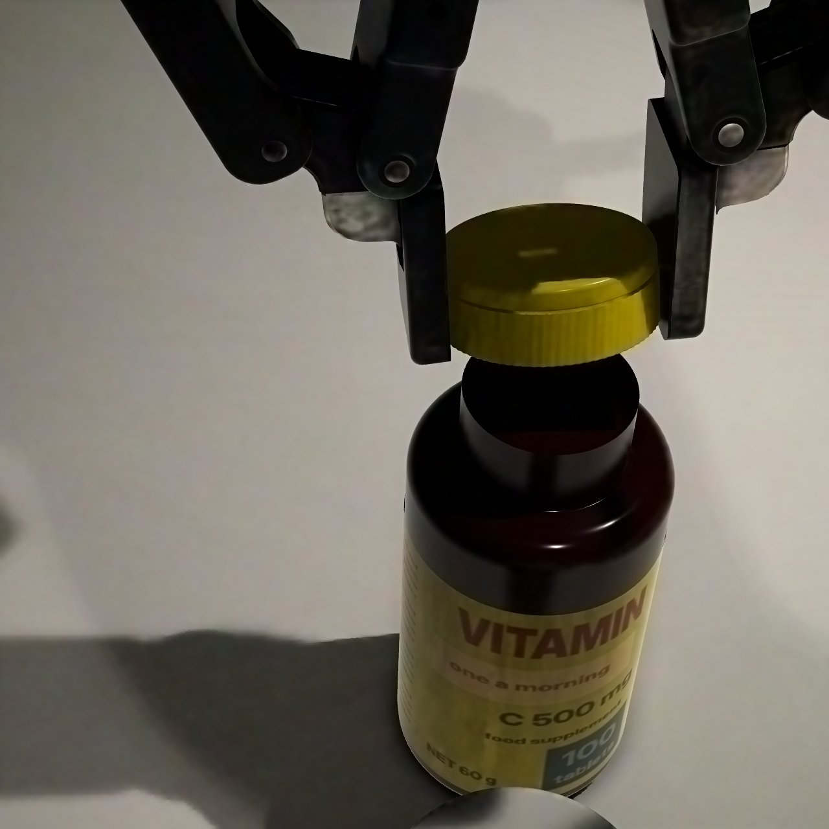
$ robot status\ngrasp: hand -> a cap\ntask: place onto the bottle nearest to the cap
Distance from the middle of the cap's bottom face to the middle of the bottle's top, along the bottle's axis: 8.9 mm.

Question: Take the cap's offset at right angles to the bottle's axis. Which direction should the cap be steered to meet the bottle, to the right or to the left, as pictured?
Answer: It should be steered to the right.
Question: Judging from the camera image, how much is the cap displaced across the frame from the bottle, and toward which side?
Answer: 2 mm toward the left
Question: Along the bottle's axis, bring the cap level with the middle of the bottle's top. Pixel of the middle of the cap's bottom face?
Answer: [544, 352]
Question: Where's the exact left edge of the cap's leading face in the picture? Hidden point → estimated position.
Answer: [437, 318]
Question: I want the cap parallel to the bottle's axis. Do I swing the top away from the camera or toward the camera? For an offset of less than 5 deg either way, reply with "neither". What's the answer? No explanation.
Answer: Toward
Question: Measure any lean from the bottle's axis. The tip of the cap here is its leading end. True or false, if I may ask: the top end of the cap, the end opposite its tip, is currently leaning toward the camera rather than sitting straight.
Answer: False
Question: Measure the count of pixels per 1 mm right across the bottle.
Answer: 5.6
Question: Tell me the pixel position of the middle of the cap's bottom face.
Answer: [548, 317]
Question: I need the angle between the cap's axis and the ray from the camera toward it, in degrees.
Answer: 65
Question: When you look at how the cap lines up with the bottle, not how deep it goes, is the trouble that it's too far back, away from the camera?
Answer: Yes
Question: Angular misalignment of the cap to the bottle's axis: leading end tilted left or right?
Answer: Right
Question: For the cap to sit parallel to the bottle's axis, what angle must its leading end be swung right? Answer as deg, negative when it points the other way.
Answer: -8
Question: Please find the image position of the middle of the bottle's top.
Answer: [550, 388]
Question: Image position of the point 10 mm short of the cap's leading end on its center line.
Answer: [546, 265]
